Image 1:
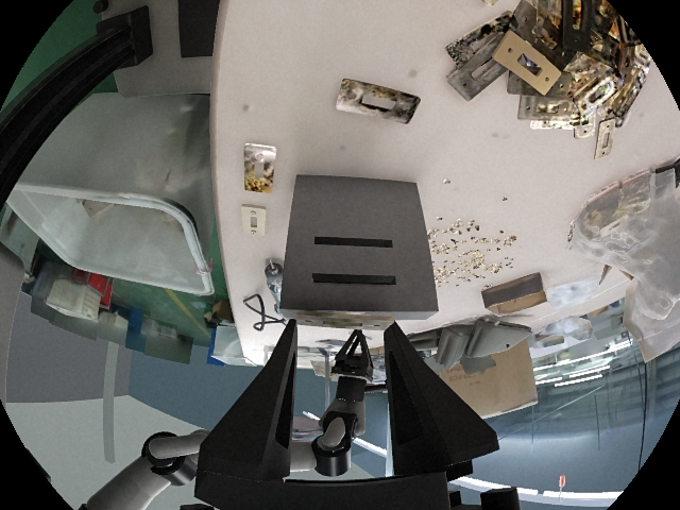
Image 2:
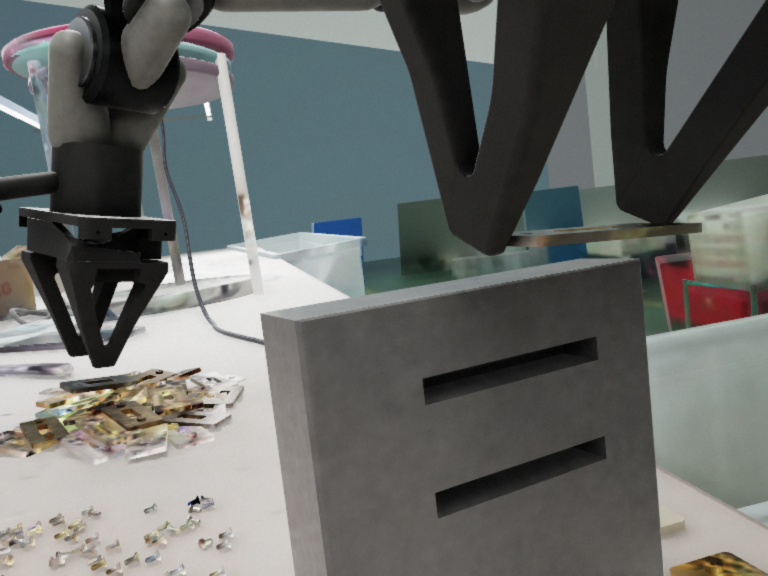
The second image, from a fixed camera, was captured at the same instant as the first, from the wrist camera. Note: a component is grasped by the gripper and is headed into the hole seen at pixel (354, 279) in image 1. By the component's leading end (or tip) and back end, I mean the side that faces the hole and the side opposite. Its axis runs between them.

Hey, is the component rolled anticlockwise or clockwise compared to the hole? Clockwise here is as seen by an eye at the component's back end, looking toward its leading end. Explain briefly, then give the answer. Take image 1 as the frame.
Across its leading end, its midline runs from (297, 323) to (385, 328)
Matched to the hole, that would run from (297, 325) to (385, 326)
So it's rolled about 3° clockwise
So: Clockwise

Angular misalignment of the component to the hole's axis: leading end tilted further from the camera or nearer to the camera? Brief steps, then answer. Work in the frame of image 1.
Leading end at (341, 326)
20 mm back along its center line: (344, 316)
If it were straight, that would be at (345, 318)
The difference has a component of 1.4 px further from the camera
At about 2.18 px/mm, that's 1.4 / 2.18 = 0.6 mm
Its back end leans asin(0.6 / 20) = 2° that way, so its leading end points nearer to the camera
So: Nearer

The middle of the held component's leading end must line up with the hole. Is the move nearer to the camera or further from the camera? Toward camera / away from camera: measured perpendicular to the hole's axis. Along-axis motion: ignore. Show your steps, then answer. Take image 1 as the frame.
Image 1: leading end at (341, 326), hole at (354, 279)
Image 2: leading end at (553, 233), hole at (516, 368)
Let g be the gap along the axis, d the offset away from image 1's camera, and s the offset to the right in image 1
s ≈ 2.0 mm
In image 1 it looks -25.5 mm out along the axis: 0.39 g + 0.92 d - 0.02 s = -25.5
In image 2 it looks 2.1 mm out along the axis: 0.64 g + 0.03 d - 0.77 s = 2.1
Solving: g = 7.1 mm, d = -30.7 mm
So: Further

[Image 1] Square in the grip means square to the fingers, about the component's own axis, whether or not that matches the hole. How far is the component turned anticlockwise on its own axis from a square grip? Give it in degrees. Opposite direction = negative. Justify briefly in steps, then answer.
Across its leading end, its midline runs from (297, 323) to (385, 328)
Square in the fingers, that would run from (297, 325) to (385, 326)
So it's rolled about 4° clockwise
So: -4
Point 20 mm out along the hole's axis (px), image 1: (359, 264)
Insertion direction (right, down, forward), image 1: [-0.07, 0.45, 0.89]
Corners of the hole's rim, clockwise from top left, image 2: (422, 378), (596, 336), (598, 359), (425, 405)
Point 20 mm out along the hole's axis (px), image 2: (580, 382)
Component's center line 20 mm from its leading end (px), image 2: (625, 233)
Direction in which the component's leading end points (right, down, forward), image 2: [-0.49, -0.07, 0.87]
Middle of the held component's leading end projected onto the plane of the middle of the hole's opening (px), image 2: (532, 234)
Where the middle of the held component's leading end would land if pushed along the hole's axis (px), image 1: (340, 329)

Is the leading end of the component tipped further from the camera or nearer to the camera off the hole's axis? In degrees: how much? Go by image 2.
Nearer, 1°
